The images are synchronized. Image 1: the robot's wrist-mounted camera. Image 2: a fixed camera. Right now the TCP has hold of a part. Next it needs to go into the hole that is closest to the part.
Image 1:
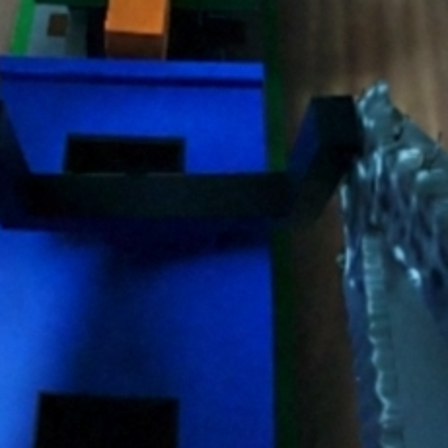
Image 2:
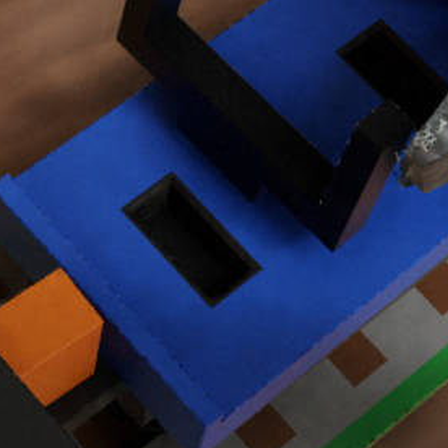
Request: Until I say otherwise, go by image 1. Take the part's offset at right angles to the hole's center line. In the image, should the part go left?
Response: Yes
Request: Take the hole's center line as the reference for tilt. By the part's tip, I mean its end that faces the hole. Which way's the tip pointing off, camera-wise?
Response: Away from the camera.
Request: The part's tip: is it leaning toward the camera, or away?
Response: away
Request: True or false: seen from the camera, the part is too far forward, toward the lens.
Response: True
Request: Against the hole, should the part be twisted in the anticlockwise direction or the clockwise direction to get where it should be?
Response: clockwise
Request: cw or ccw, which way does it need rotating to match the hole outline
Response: cw
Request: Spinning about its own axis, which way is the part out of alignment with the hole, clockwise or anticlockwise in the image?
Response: It's out anticlockwise.
